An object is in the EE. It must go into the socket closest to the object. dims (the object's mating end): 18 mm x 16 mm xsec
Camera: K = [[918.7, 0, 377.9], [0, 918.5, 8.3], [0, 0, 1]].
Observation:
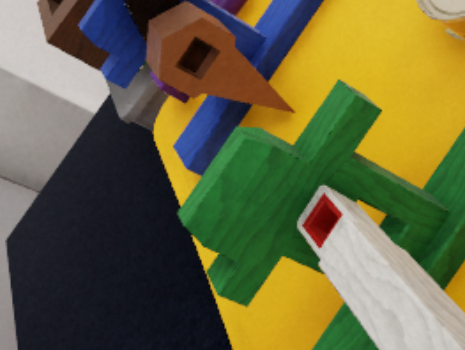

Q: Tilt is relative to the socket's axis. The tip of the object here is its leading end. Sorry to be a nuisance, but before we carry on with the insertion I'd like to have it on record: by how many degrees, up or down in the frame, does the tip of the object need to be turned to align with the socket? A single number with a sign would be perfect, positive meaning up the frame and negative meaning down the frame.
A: +7°
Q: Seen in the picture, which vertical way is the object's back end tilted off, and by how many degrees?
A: Up, 7°
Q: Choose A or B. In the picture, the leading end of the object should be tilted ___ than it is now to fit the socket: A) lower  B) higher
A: B
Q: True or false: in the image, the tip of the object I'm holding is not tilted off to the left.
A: True
